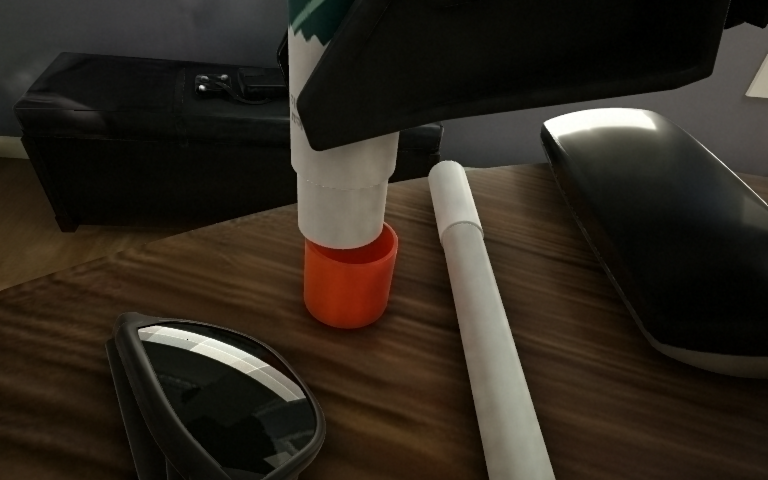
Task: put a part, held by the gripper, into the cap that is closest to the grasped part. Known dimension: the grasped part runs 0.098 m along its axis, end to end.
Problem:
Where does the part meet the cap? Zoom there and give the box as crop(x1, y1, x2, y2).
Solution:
crop(150, 0, 620, 470)
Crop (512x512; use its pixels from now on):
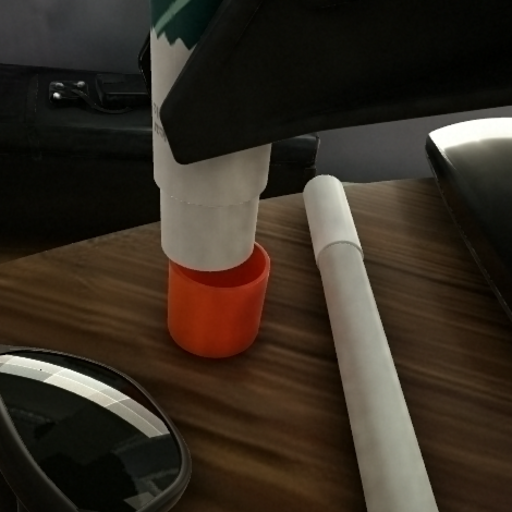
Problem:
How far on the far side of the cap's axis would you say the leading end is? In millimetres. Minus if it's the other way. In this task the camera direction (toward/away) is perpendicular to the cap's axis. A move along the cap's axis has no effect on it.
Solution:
-0.9
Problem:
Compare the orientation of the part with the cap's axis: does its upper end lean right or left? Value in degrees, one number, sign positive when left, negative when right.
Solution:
+1.9
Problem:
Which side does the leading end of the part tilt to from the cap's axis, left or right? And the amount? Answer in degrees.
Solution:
right, 1.9°
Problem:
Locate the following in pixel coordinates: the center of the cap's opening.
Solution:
x=220, y=258
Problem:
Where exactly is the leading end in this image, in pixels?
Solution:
x=207, y=242
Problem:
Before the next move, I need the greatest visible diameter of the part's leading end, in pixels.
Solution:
92 px
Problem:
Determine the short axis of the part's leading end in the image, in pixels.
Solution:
54 px
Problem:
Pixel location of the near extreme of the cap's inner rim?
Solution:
x=218, y=287
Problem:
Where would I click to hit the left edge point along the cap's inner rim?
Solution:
x=174, y=253
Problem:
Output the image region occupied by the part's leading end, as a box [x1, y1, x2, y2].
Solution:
[161, 216, 253, 271]
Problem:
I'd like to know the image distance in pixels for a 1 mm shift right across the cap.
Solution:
3.8
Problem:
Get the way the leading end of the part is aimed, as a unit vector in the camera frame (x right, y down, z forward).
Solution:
[-0.09, 0.79, 0.61]
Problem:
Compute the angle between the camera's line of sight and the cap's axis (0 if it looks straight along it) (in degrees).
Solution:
53.1°
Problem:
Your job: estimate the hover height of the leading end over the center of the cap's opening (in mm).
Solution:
5.3 mm
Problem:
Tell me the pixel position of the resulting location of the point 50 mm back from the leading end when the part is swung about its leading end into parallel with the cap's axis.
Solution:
x=225, y=41
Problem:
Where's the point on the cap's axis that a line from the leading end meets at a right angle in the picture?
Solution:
x=222, y=241
